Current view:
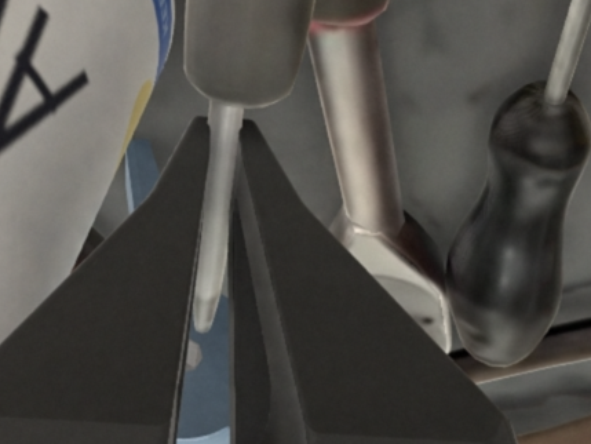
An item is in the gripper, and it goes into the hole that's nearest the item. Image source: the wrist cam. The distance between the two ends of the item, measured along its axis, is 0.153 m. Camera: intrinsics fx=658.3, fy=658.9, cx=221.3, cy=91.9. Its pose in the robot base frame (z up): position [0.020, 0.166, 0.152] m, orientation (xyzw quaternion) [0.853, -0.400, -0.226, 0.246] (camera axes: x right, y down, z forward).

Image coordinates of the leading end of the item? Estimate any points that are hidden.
(202, 328)
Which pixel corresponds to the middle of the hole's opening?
(183, 354)
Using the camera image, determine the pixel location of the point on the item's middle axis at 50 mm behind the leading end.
(223, 150)
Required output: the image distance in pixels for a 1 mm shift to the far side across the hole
4.0
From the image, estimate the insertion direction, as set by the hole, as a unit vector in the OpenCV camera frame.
[-0.08, 0.78, 0.62]
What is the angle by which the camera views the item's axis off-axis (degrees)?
40.0°
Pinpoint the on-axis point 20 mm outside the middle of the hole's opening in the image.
(187, 305)
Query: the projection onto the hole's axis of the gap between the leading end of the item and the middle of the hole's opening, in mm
9.1 mm
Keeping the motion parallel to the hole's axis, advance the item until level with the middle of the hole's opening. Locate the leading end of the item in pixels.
(199, 349)
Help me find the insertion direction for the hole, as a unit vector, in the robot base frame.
[-0.85, -0.52, 0.00]
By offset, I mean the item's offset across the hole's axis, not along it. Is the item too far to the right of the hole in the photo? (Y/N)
Y
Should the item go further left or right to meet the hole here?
left
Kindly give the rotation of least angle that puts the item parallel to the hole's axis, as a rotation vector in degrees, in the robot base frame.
[4, -7, -1]
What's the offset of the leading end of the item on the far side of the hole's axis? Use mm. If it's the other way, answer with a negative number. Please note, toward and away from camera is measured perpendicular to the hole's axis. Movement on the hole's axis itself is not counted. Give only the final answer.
1.7
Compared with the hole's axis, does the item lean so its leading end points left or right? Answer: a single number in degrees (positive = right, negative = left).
-0.5
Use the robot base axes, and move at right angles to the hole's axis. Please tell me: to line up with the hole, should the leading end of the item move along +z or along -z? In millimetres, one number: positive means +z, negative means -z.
2.2
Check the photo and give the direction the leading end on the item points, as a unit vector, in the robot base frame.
[-0.84, -0.52, 0.14]
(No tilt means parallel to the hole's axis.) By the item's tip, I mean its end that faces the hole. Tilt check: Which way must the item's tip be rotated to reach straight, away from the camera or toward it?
The tip must be rotated 8.2° away from the camera.
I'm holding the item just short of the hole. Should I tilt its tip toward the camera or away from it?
Away from the camera.
